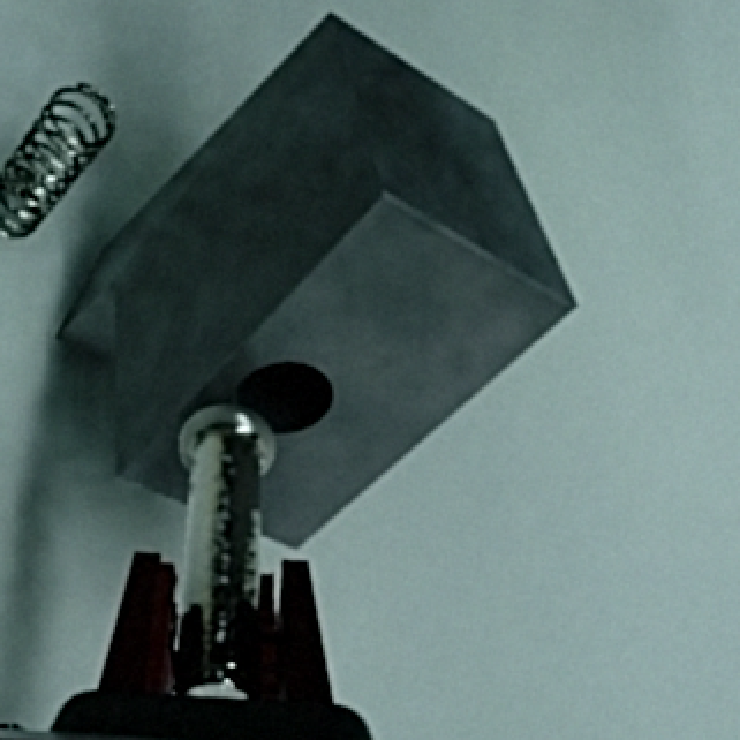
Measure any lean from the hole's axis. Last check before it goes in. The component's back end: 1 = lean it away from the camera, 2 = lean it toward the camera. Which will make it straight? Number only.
1
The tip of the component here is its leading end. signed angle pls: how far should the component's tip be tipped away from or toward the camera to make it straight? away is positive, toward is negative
-9°
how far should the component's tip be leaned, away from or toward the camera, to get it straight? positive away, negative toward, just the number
-9°
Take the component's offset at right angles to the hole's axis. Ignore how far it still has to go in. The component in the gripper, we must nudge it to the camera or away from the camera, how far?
To the camera, 0.9 mm.
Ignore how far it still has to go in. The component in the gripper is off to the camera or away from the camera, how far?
Away from the camera, 0.9 mm.
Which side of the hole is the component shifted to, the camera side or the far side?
The far side, 0.9 mm.
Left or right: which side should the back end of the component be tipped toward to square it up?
Right
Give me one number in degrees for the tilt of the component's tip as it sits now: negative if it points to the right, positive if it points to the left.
-5°
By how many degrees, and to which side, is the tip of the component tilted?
5° to the right
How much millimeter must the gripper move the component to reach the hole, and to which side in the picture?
10.7 mm to the right
